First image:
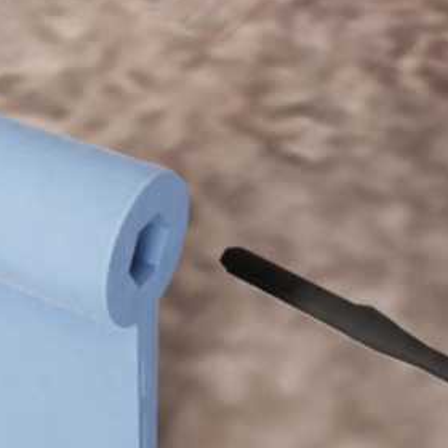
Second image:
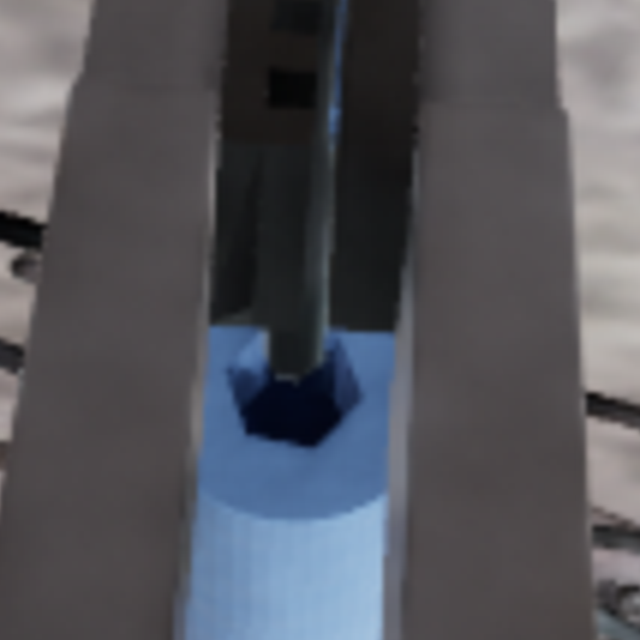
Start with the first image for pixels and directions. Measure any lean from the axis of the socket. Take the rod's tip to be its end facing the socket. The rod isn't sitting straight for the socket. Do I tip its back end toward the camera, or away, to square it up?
Toward
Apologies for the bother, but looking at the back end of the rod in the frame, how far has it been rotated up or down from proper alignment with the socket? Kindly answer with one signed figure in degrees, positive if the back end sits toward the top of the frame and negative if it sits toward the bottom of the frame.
-8°
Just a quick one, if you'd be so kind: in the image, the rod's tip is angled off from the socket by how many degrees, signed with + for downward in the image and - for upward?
-8°
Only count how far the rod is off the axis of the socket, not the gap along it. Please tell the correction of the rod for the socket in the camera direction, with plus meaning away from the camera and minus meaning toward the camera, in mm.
+2.5 mm
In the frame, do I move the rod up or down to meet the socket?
down
